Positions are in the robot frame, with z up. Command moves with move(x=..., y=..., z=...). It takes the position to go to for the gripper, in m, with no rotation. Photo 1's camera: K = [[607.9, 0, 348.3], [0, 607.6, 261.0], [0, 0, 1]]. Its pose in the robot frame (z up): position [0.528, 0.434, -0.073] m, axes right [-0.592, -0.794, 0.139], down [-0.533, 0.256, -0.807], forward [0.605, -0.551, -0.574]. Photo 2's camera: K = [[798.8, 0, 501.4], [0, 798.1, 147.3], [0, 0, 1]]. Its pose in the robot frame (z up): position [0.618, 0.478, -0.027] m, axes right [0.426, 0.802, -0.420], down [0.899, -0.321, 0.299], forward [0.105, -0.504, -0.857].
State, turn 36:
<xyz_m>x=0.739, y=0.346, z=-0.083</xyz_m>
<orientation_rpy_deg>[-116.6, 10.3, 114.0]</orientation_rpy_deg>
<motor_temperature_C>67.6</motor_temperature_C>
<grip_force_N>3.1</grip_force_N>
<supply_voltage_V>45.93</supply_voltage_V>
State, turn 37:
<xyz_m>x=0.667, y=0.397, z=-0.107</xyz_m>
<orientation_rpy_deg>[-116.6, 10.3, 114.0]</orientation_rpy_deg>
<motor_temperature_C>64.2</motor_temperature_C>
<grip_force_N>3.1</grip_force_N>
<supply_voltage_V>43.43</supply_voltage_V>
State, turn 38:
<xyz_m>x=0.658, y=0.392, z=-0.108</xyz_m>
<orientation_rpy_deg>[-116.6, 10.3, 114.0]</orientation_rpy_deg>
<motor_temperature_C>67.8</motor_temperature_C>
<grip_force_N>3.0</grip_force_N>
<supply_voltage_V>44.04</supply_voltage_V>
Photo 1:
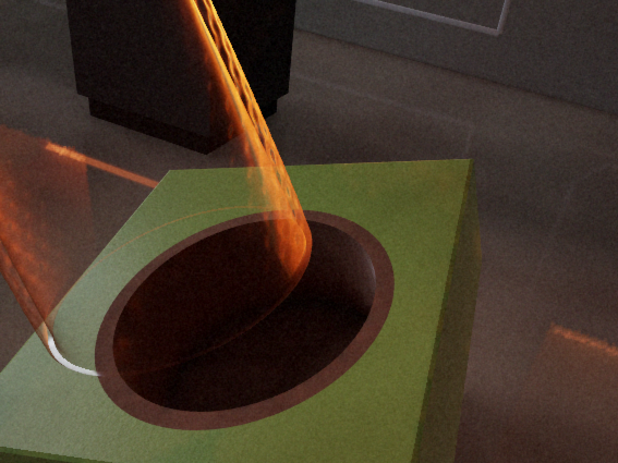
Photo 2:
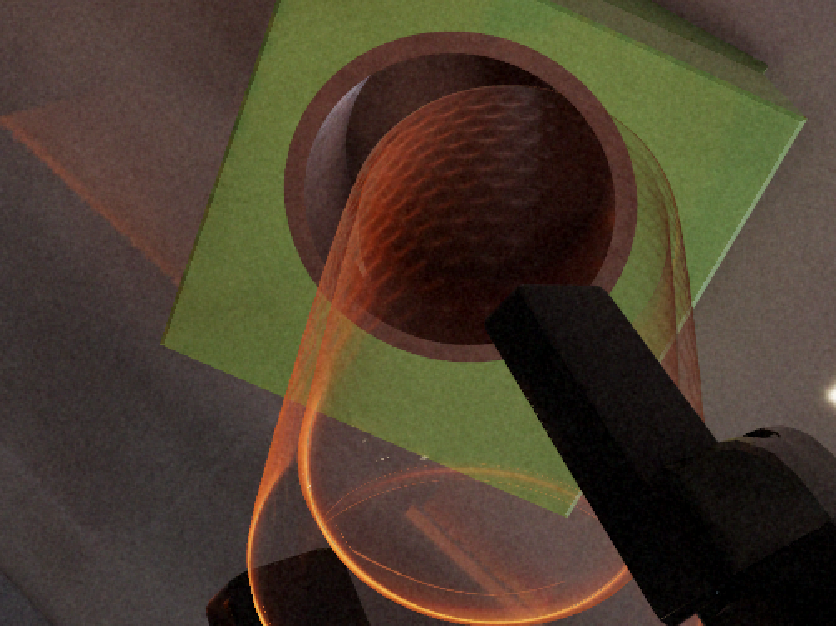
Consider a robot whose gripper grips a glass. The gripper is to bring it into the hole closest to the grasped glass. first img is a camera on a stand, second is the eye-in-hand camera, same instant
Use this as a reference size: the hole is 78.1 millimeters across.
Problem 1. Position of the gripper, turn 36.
x=0.739, y=0.346, z=-0.083
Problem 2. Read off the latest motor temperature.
67.8 C
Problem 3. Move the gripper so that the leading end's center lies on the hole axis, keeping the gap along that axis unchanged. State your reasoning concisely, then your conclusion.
Now at x=0.658, y=0.392, z=-0.108
Move by x=-0.009, y=-0.011, z=0.005
x: 0.658 - 0.009 = 0.649
y: 0.392 - 0.011 = 0.381
z: -0.108 + 0.005 = -0.103
Answer: move(x=0.649, y=0.381, z=-0.103)
